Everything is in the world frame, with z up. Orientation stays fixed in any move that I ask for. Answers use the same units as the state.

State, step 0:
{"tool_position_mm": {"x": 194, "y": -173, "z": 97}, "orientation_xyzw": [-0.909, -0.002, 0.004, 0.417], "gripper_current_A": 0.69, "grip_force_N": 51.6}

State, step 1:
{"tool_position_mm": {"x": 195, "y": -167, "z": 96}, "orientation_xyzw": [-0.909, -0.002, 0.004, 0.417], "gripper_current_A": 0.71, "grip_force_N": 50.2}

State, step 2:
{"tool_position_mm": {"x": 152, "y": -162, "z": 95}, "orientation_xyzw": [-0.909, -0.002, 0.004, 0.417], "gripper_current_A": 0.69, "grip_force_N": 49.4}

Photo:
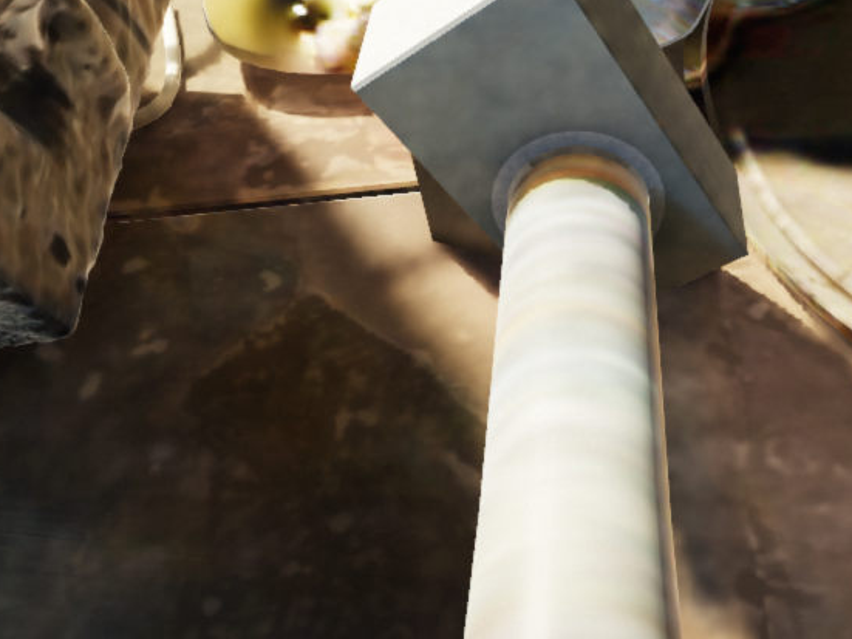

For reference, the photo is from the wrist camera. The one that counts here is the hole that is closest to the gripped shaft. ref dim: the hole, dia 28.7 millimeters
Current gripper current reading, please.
0.69 A
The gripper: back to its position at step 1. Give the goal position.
{"x": 195, "y": -167, "z": 96}
